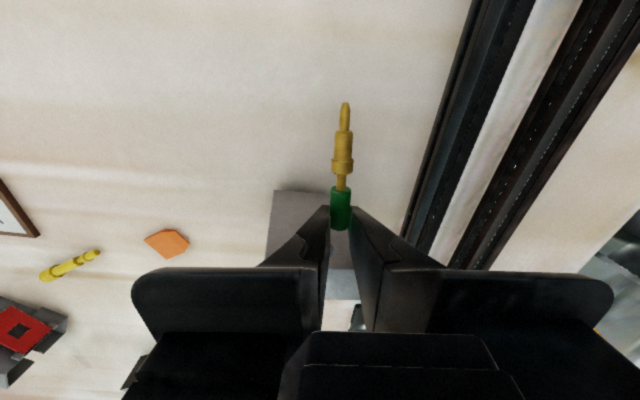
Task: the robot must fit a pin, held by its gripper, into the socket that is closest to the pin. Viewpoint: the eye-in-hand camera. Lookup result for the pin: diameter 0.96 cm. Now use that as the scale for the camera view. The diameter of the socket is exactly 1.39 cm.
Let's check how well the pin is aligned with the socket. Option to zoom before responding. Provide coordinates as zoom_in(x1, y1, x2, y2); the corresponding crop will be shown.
zoom_in(250, 140, 420, 310)
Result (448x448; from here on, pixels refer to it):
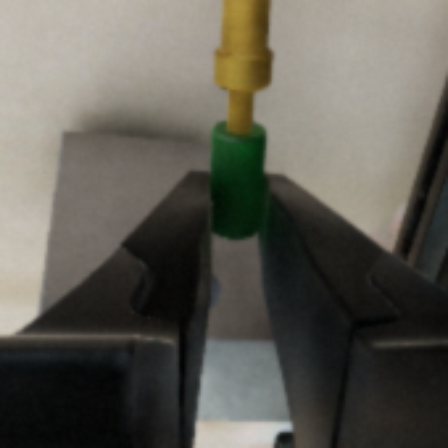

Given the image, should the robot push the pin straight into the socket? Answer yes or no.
No. Swing the pin's rear end 10° to the right and 5° nearer to the camera, pivoting on its leading end. Shift the pin 5 mm to the left and 5 mm further from the camera. Then guide it straight in.
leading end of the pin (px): (233, 227)
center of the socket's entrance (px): (189, 286)
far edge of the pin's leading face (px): (237, 214)
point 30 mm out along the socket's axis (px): (218, 171)
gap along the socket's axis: 22 mm
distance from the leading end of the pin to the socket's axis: 8 mm
